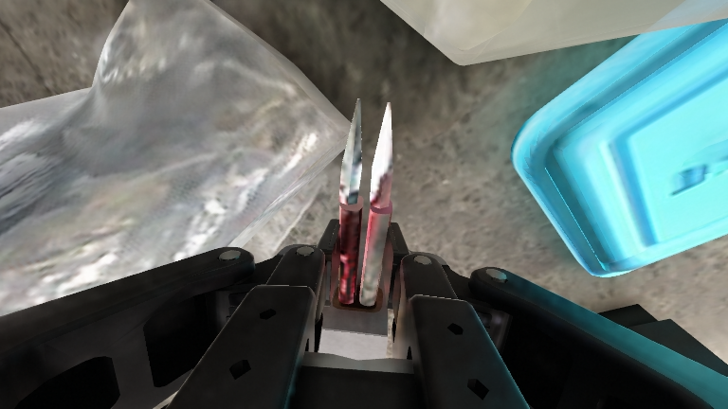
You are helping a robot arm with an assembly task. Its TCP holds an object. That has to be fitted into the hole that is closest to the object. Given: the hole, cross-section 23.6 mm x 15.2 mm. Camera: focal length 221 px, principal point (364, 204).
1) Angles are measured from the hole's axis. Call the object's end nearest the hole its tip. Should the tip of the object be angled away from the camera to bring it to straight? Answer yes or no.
no

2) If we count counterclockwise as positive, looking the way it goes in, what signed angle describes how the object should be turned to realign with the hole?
-4.4°

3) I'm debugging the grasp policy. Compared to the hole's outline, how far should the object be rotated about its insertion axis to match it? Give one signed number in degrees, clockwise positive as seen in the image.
4.4°

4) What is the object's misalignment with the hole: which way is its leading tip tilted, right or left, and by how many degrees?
Left, 3.3 degrees
